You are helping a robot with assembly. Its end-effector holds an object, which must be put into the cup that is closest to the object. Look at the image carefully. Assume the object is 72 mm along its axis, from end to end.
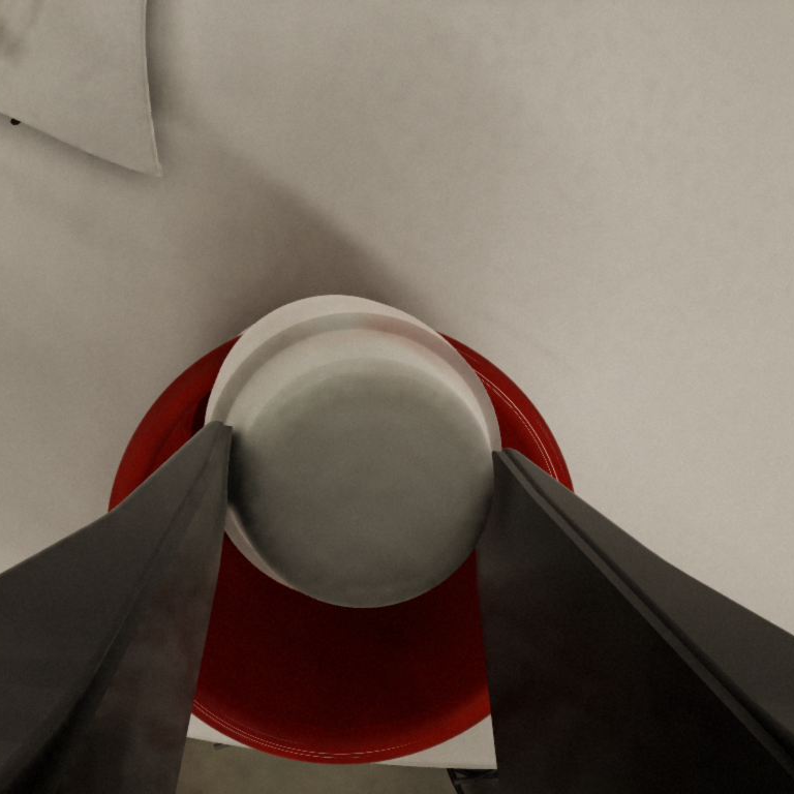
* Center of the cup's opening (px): (345, 552)
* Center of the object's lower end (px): (333, 418)
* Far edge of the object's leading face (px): (351, 534)
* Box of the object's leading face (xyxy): [210, 294, 456, 536]
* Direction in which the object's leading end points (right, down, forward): [-0.01, -0.18, 0.98]
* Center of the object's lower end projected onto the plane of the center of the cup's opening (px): (333, 414)
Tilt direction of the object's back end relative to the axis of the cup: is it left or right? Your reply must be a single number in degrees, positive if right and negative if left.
0.6
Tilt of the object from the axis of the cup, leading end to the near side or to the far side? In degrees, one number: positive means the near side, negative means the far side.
-1.2
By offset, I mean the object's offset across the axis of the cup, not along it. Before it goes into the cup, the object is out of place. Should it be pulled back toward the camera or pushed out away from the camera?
Pushed out
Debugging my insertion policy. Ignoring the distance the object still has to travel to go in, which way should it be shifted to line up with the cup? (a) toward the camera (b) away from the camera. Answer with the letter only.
b
